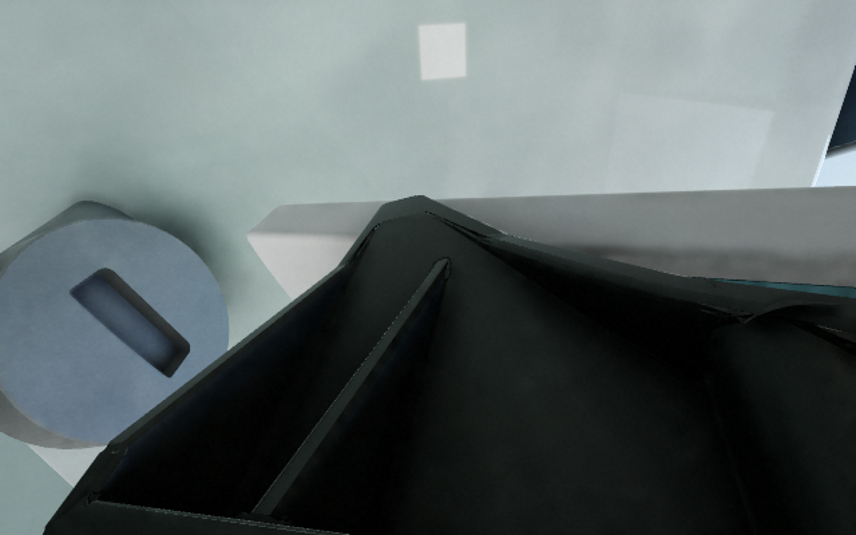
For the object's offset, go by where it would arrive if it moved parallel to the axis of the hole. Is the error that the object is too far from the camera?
No

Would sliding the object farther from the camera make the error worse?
No

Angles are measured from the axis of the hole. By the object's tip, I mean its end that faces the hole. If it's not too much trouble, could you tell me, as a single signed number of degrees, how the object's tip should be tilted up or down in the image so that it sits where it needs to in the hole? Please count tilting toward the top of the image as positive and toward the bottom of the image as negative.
-14.9°

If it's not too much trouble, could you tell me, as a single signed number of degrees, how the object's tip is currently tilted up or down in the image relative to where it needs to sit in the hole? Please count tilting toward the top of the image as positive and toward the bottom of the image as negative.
+14.9°

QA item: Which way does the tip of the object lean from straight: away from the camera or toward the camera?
The tip leans 14.5° away from the camera.

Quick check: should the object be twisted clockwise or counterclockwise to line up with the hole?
clockwise

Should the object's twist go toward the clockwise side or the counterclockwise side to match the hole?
clockwise
